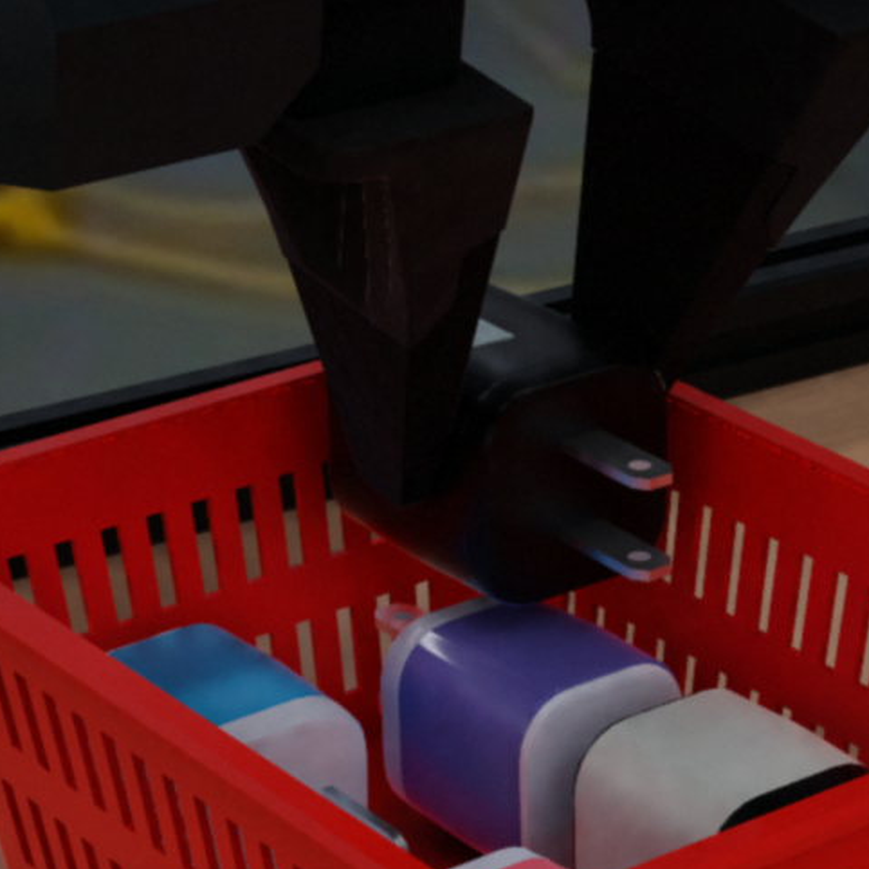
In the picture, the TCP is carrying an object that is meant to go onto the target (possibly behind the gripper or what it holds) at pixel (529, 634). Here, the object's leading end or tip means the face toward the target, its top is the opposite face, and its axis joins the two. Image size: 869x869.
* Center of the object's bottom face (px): (495, 549)
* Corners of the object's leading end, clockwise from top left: (345, 527), (486, 483), (651, 573), (506, 621)
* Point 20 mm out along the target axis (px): (526, 494)
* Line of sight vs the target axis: 64°
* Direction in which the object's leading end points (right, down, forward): [0.00, 0.91, 0.41]
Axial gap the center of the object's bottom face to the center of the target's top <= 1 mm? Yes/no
No
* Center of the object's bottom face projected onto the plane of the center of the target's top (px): (496, 570)
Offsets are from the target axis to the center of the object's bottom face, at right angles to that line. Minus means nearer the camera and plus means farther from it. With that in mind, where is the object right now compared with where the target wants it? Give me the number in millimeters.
+20.1 mm
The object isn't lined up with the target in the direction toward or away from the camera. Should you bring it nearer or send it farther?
Nearer
